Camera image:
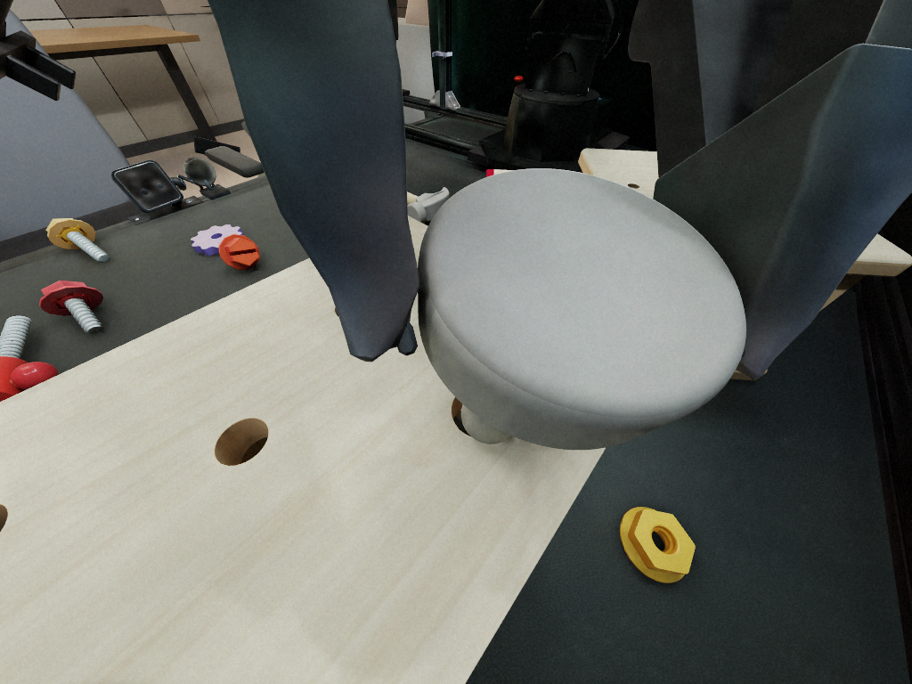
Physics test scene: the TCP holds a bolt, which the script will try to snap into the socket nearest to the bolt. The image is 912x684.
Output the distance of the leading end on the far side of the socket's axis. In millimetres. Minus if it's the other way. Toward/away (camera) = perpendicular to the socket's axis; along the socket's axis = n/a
-2.5
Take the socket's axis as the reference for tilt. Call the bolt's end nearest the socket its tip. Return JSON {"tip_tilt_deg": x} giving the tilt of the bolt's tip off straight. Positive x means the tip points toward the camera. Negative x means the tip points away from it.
{"tip_tilt_deg": -8}
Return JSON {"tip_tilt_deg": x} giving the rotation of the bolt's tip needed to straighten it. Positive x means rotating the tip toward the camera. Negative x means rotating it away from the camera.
{"tip_tilt_deg": 8}
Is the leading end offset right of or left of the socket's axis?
Right
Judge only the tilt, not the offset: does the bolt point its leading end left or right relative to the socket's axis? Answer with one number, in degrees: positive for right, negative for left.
-6
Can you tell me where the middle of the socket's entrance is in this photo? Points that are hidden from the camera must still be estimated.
[480, 410]
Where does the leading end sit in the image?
[488, 415]
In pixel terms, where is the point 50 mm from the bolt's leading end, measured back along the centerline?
[564, 290]
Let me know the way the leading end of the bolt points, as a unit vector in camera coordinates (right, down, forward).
[-0.08, 0.50, 0.86]
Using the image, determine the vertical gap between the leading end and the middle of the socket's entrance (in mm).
2.7 mm
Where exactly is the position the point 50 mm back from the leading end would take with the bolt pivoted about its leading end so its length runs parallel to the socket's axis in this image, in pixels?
[527, 243]
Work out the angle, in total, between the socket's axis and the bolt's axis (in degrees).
10°
